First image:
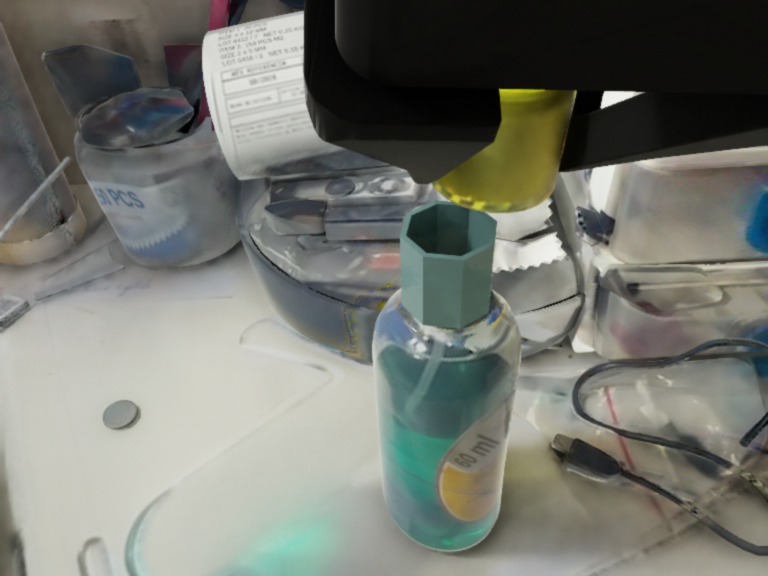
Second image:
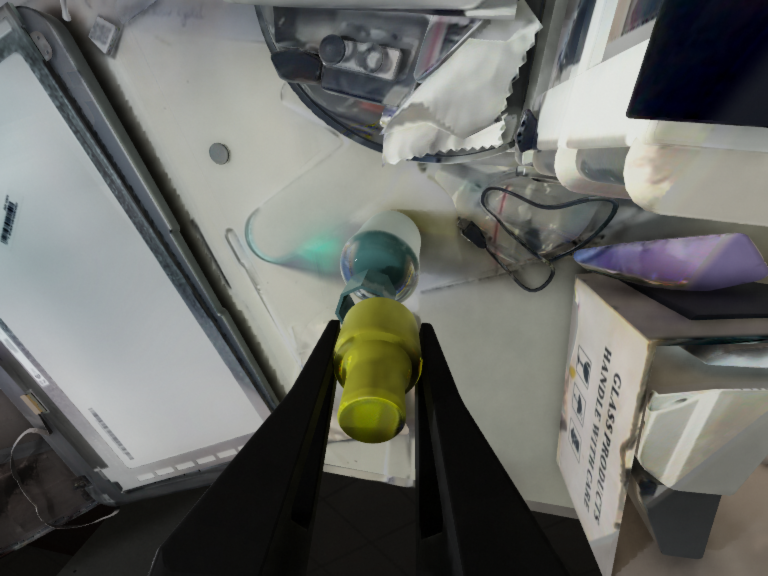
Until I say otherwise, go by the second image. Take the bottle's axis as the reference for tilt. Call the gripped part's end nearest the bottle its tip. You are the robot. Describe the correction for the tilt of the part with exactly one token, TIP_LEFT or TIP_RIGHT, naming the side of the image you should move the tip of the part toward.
TIP_RIGHT
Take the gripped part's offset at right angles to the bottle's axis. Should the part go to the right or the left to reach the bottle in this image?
The left
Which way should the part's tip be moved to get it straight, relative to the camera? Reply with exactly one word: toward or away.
toward
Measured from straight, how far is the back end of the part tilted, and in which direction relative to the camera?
2°, toward the camera
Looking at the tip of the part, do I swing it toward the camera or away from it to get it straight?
Toward
